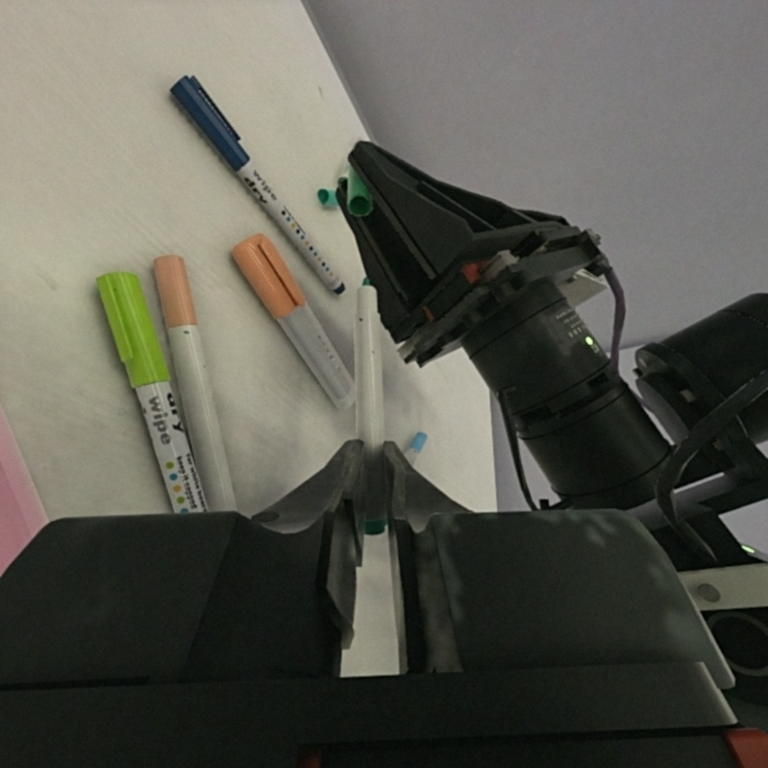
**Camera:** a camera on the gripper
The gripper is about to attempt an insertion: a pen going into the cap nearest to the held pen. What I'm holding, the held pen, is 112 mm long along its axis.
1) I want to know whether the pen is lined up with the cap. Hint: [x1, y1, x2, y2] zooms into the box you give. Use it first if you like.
[320, 150, 550, 380]
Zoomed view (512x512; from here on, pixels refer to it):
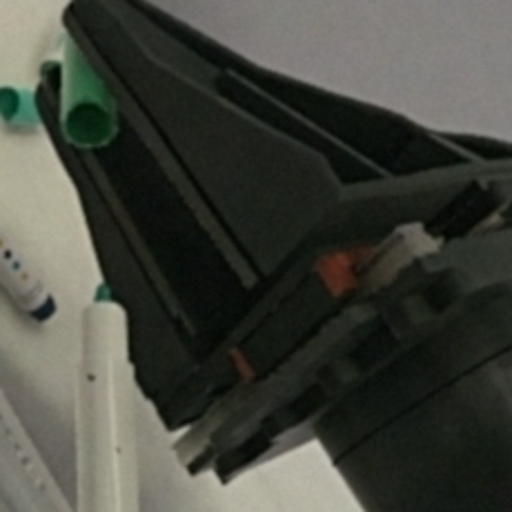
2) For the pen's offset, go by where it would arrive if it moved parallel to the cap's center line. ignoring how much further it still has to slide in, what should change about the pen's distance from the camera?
make it closer
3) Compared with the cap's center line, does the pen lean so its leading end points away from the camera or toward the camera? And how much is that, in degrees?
Toward, 16°
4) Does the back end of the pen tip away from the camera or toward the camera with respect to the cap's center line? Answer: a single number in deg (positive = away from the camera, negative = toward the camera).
16
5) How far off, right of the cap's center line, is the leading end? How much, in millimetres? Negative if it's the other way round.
2.5
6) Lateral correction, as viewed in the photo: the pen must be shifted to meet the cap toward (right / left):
Left
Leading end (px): [101, 283]
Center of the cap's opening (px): [88, 124]
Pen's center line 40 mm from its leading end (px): [107, 469]
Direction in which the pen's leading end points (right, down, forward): [-0.04, -0.98, 0.18]
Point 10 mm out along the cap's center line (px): [88, 156]
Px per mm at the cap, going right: 4.6
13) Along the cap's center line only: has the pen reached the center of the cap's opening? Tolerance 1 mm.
No
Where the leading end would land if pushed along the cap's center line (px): [100, 168]
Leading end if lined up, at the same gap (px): [89, 243]
